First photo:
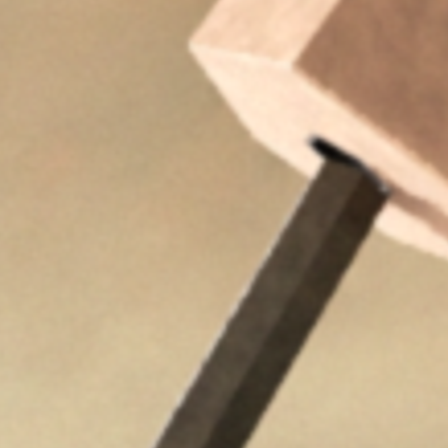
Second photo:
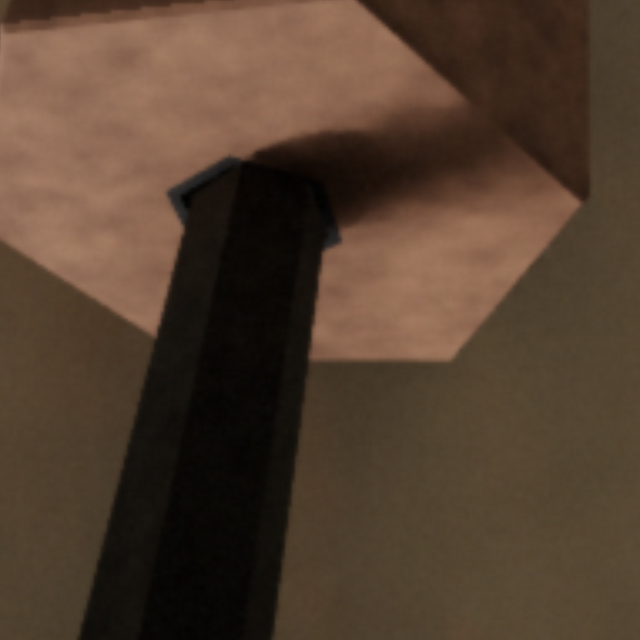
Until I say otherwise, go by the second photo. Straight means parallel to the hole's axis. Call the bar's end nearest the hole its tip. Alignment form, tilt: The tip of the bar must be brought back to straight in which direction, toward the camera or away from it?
The tip must be brought back 10° toward the camera.

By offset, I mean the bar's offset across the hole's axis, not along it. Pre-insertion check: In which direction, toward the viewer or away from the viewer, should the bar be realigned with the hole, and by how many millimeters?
Away from the viewer, 2.9 mm

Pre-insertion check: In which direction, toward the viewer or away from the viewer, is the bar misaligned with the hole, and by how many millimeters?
Toward the viewer, 2.9 mm
